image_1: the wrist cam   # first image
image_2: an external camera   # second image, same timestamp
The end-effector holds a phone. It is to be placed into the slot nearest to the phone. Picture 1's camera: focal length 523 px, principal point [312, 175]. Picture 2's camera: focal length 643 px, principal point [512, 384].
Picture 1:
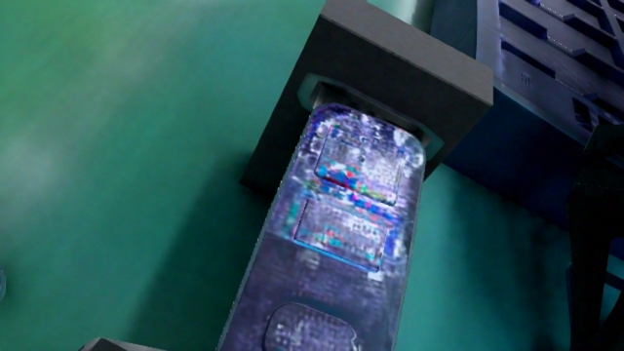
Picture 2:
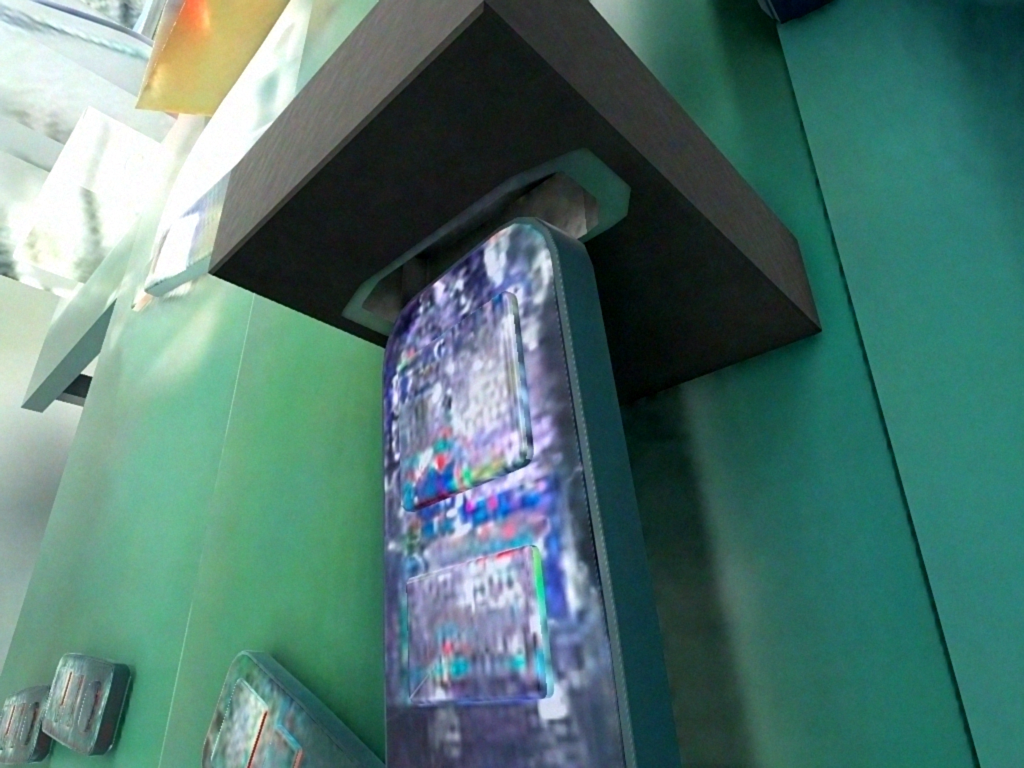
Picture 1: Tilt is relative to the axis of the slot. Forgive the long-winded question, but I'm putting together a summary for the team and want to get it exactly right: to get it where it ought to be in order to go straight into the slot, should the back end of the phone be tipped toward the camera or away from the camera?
Toward
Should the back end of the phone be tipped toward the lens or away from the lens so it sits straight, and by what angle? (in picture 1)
Toward the lens, 5°
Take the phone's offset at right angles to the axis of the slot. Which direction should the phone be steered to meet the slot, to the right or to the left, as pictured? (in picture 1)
It should be steered to the left.
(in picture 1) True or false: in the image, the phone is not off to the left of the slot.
True
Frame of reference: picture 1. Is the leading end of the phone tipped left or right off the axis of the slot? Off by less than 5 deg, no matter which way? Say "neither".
neither
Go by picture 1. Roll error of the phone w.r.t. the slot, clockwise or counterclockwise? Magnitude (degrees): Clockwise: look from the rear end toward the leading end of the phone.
6 deg counterclockwise
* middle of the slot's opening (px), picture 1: [369, 119]
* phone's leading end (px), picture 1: [370, 123]
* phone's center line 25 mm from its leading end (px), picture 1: [357, 169]
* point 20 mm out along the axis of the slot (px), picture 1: [360, 152]
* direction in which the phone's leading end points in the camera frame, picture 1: [0.26, -0.73, 0.63]
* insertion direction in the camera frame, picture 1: [0.24, -0.67, 0.70]
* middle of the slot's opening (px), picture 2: [470, 262]
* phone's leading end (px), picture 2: [471, 271]
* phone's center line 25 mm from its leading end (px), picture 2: [482, 406]
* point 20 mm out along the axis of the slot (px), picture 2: [469, 363]
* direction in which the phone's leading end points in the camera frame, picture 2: [-0.09, -0.91, 0.40]
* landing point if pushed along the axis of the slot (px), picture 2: [472, 259]
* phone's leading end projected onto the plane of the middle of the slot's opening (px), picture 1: [371, 119]
